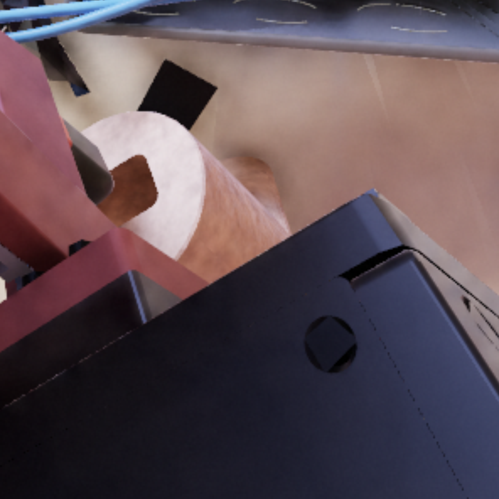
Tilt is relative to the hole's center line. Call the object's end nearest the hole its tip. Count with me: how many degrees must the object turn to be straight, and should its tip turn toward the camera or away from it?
6 degrees, away from the camera.
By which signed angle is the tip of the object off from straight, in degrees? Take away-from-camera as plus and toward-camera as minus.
-6°
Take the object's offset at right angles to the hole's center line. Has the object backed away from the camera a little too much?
No
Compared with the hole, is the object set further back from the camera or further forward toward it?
Further forward
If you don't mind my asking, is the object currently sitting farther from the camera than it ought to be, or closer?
closer
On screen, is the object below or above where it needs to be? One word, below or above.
below
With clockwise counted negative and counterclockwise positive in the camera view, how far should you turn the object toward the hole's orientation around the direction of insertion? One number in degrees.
-9°
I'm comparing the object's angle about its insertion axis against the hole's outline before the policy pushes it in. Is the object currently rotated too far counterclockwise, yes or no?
Yes.
